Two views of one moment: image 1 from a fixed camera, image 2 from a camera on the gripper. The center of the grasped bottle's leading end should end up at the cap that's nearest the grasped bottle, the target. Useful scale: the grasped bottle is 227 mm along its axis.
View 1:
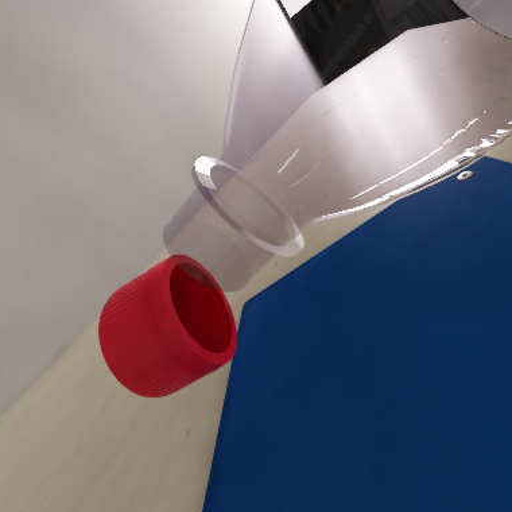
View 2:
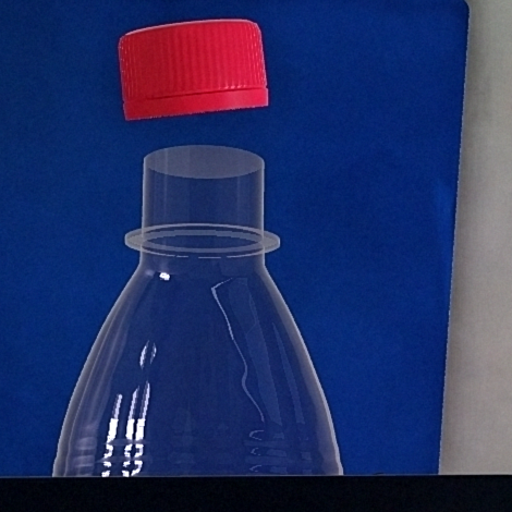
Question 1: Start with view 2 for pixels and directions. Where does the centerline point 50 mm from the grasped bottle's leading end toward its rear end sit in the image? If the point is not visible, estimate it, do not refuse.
[199, 402]
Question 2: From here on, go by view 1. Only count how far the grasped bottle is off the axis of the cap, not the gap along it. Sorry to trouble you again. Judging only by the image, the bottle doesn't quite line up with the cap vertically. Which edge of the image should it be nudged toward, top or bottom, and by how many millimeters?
Bottom, 11.1 mm
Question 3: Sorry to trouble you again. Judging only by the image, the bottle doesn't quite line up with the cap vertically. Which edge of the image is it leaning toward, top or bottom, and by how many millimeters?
Top, 11.1 mm
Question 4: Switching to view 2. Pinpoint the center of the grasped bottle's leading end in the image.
[203, 162]
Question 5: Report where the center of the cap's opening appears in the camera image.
[196, 112]
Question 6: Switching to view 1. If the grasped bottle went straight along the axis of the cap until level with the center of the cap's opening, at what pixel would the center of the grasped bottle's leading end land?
[175, 272]
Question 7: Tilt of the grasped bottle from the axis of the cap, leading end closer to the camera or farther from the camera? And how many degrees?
farther, 14°
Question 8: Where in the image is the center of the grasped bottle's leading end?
[211, 251]
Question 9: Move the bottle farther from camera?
Yes
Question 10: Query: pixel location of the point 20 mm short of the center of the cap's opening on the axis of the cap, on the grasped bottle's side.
[268, 267]
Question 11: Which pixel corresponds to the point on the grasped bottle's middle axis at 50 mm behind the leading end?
[351, 96]
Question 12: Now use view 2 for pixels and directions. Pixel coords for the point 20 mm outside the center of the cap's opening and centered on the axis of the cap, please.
[206, 203]
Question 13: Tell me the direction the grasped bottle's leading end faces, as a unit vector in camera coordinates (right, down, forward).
[0.02, -1.00, 0.10]
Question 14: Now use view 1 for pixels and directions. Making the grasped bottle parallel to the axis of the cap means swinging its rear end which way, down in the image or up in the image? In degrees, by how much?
down, 15°
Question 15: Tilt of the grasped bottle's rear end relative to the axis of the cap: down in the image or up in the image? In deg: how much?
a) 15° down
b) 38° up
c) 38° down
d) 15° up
d
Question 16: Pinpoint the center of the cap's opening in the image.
[203, 305]
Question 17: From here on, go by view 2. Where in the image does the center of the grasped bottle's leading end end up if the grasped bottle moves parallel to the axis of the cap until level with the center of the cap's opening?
[198, 112]
